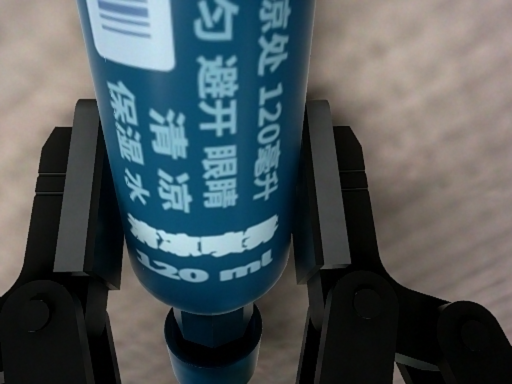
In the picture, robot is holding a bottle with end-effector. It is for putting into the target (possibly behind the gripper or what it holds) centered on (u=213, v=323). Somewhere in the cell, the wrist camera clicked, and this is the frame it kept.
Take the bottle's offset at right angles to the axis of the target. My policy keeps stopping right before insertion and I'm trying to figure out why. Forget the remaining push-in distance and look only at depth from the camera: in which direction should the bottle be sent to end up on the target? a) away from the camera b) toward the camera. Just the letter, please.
b
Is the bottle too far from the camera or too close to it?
Too far from the camera, by 1.7 mm.
